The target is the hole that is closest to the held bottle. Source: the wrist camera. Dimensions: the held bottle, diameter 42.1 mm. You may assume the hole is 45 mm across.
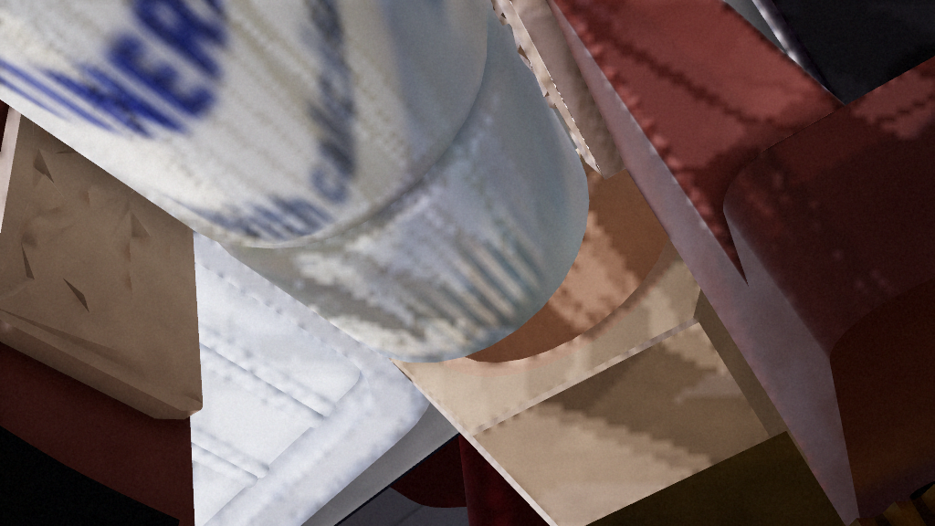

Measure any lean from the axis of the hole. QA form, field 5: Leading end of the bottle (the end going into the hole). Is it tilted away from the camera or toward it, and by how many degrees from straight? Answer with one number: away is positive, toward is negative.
23°

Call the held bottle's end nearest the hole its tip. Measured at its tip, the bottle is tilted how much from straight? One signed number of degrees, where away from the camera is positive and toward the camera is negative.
+23°

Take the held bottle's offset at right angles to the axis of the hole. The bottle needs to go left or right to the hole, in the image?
Right

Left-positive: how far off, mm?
9.2 mm

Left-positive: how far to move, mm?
-9.2 mm

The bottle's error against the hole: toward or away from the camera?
Toward

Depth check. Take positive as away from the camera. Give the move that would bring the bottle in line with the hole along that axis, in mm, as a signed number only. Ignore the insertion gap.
+9.5

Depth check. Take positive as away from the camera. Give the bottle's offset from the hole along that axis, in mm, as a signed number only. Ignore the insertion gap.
-9.5
